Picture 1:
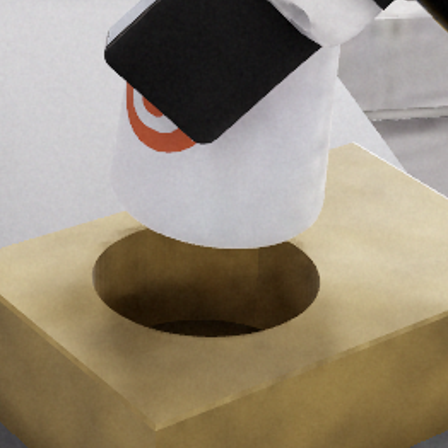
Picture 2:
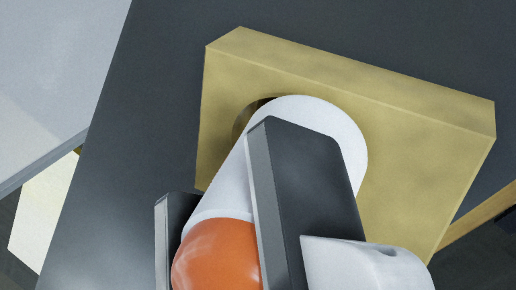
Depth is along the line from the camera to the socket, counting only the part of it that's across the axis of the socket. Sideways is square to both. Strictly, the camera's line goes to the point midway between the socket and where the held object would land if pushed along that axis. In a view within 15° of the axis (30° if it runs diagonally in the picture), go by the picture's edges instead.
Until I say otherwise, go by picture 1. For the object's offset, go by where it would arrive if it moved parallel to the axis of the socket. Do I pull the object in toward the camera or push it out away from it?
Pull it in toward the camera, 12.4 mm.
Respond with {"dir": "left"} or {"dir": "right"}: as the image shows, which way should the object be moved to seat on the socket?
{"dir": "left"}
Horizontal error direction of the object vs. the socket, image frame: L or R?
R
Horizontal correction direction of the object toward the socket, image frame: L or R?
L
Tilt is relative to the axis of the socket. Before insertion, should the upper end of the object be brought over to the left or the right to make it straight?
left
